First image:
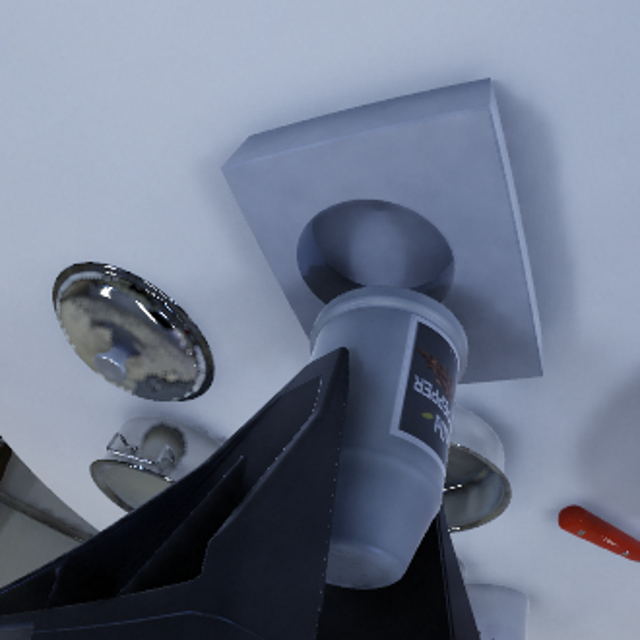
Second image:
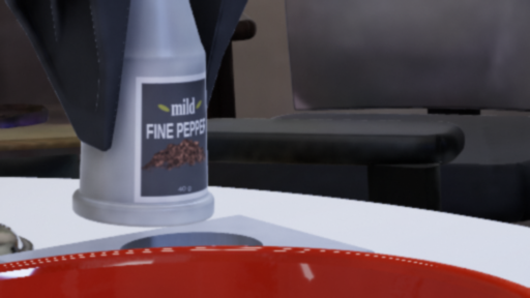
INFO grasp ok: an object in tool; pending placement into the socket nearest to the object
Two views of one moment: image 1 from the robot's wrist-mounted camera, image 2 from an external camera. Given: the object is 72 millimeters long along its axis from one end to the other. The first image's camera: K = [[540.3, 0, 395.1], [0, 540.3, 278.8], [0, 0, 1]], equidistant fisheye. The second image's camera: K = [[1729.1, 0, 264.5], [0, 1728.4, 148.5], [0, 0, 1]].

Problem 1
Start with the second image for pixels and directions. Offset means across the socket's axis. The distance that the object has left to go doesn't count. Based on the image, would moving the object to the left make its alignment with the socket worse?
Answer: Yes
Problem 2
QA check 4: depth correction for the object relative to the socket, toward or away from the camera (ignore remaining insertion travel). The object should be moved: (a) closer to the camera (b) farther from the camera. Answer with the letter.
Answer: b
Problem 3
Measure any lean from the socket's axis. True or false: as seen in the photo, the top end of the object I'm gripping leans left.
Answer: False
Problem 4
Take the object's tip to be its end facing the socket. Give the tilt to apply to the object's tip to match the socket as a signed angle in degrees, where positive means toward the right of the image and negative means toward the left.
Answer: +4°
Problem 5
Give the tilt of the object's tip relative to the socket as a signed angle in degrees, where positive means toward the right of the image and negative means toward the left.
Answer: -4°
